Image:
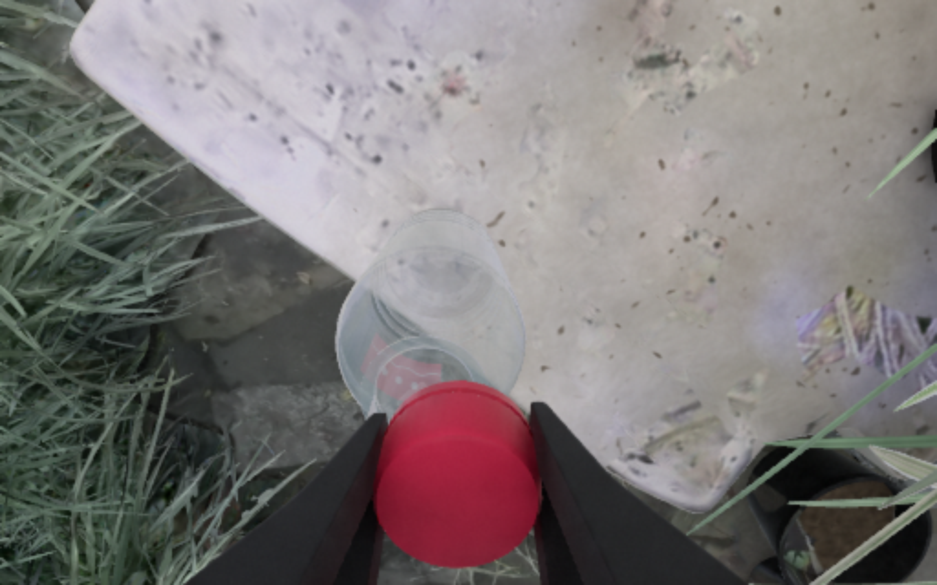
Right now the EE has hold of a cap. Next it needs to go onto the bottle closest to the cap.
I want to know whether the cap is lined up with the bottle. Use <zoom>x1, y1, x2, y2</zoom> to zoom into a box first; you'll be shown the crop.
<zoom>280, 200, 630, 550</zoom>
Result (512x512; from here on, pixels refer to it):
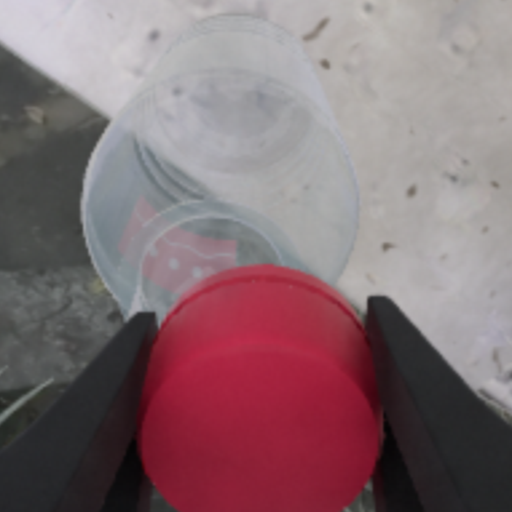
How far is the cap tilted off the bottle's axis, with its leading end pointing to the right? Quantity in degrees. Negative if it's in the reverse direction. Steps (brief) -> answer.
Leading end at (261, 361)
10 mm back along its center line: (260, 405)
If it were straight, that would be at (262, 402)
The difference has a component of 1.5 px to the left
At about 7.48 px/mm, that's 1.5 / 7.48 = 0.2 mm
Its back end leans asin(0.2 / 10) = 1° that way, so its leading end points to the right
=> 1
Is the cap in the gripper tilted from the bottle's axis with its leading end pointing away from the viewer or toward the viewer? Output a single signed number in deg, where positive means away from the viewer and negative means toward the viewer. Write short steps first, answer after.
Leading end at (261, 361)
10 mm back along its center line: (260, 405)
If it were straight, that would be at (262, 402)
The difference has a component of 3.5 px away from the viewer
At about 6.5 px/mm, that's 3.5 / 6.5 = 0.5 mm
Its back end leans asin(0.5 / 10) = 3° that way, so its leading end points toward the viewer
=> -3
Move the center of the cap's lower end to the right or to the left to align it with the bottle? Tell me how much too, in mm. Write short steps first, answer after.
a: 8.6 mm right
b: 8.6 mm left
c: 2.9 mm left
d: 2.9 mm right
Leading end at (261, 361), bottle at (205, 336)
Gap along the axis ≈ 7.0 mm
Pushed straight on, it lands at (261, 336)
Its miss has a component of 55.7 px to the right
Scale that way ≈ 6.46 px/mm
Offset = 55.7 / 6.46 = 8.6 mm
=> b
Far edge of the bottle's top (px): (202, 407)
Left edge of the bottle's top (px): (123, 332)
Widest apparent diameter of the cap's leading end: 218 px
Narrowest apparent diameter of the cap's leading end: 185 px
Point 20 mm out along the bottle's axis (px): (195, 416)
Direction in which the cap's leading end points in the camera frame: [0.00, -0.31, 0.95]
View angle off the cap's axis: 35°
